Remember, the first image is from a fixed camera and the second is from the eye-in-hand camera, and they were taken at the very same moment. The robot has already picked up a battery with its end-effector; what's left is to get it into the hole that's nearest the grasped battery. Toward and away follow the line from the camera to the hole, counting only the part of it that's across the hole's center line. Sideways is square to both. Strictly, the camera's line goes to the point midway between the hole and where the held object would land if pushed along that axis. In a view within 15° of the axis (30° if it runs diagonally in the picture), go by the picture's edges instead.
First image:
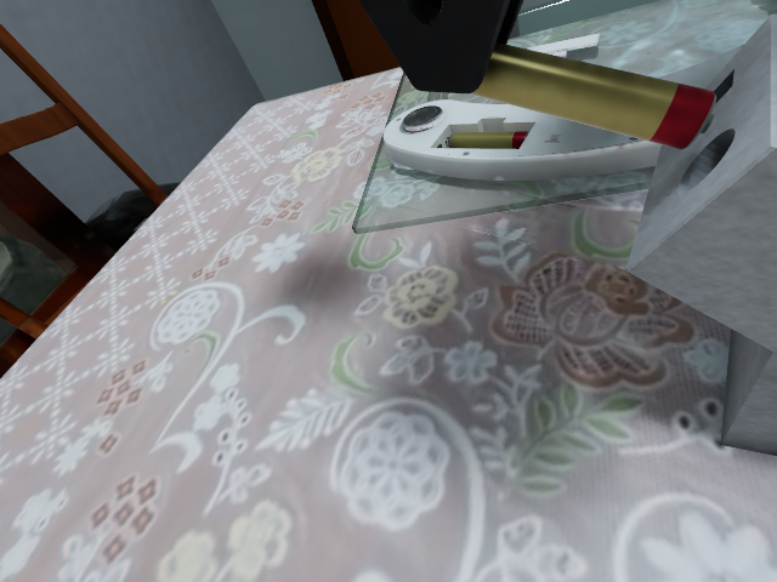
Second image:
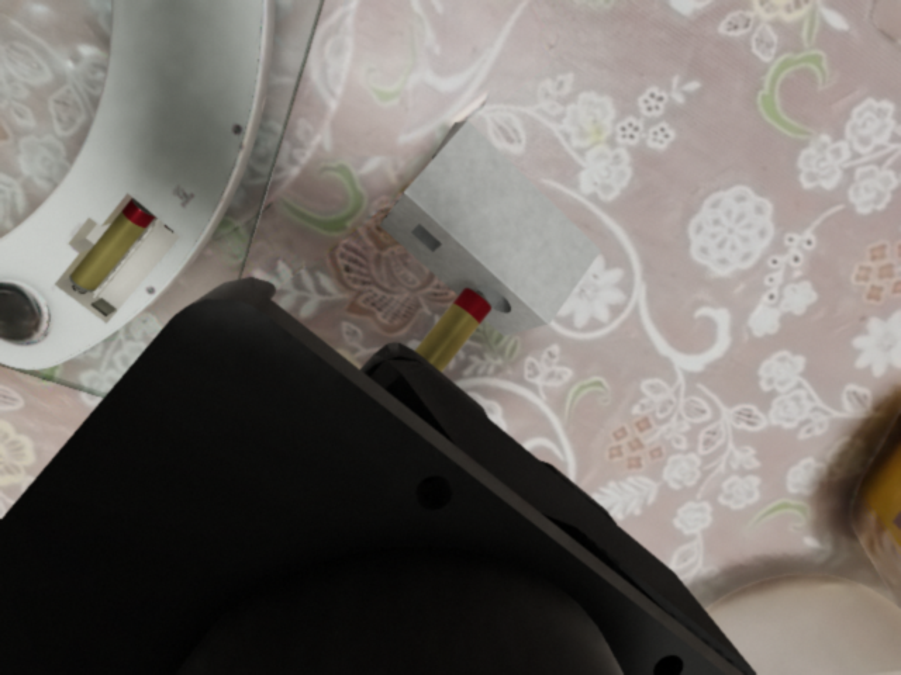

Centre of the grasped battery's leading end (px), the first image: (708, 124)
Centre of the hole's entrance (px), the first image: (704, 162)
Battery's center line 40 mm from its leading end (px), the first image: (497, 72)
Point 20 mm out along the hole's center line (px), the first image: (603, 112)
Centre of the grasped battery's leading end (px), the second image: (481, 293)
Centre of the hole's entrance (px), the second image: (493, 299)
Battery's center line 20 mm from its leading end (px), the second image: (439, 346)
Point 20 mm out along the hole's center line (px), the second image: (456, 348)
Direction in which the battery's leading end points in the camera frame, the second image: [0.62, -0.78, 0.11]
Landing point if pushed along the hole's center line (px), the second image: (487, 286)
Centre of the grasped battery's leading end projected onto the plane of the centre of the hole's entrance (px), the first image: (724, 132)
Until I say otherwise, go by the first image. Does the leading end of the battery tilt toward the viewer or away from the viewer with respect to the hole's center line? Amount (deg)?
Toward, 3.4°
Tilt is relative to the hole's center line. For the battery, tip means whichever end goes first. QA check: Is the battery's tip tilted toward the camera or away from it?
The tip is tilted 3.4° toward the camera.
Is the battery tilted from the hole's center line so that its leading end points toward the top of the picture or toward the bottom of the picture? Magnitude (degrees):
Up, 11.2°
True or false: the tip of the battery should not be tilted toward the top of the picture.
True
